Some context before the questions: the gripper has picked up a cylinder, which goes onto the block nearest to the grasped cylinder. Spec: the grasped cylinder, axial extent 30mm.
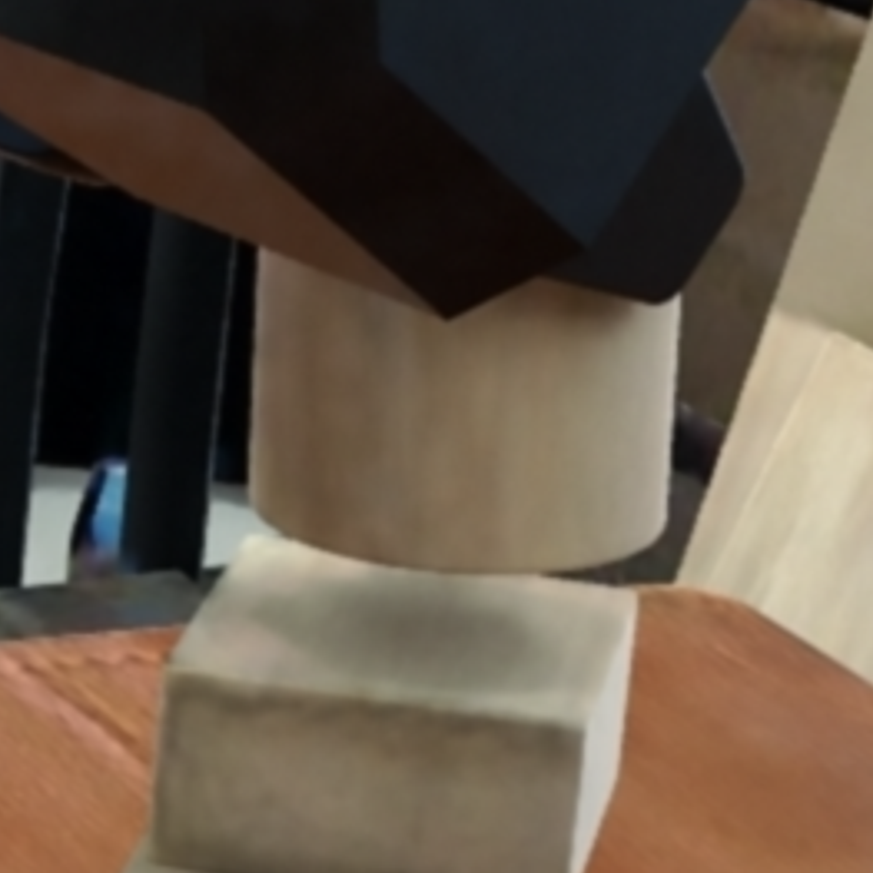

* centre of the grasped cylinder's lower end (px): (456, 512)
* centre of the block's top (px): (408, 623)
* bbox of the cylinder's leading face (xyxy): [247, 452, 663, 577]
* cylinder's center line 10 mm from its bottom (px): (464, 373)
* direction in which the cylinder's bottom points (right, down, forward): [-0.05, 0.97, 0.25]

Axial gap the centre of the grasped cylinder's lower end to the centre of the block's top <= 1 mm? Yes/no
no
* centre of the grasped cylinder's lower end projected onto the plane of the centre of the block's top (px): (444, 623)
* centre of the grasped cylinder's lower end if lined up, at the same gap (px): (419, 512)

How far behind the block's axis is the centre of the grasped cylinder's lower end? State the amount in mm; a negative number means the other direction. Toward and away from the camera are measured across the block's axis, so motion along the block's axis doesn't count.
0.8

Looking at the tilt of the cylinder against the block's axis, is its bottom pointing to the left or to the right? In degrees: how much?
2 deg right

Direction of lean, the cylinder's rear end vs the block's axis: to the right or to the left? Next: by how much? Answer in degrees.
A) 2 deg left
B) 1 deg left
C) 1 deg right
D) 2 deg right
A

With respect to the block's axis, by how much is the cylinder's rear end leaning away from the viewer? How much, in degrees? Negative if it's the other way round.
1
